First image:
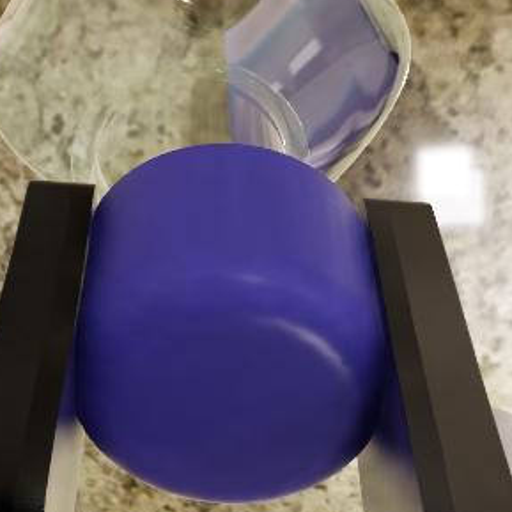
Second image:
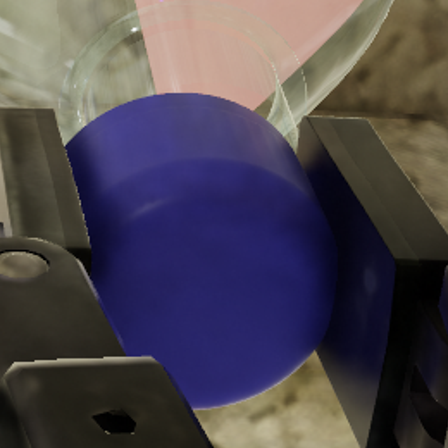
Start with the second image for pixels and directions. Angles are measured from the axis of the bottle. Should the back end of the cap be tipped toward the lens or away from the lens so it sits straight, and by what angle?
Away from the lens, 6°
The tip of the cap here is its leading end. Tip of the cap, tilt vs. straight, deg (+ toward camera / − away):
-6°
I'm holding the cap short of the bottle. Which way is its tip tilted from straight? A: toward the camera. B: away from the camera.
B
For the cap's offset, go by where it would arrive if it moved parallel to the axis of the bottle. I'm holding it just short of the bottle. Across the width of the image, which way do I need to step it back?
To the right.
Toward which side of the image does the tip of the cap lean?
Left
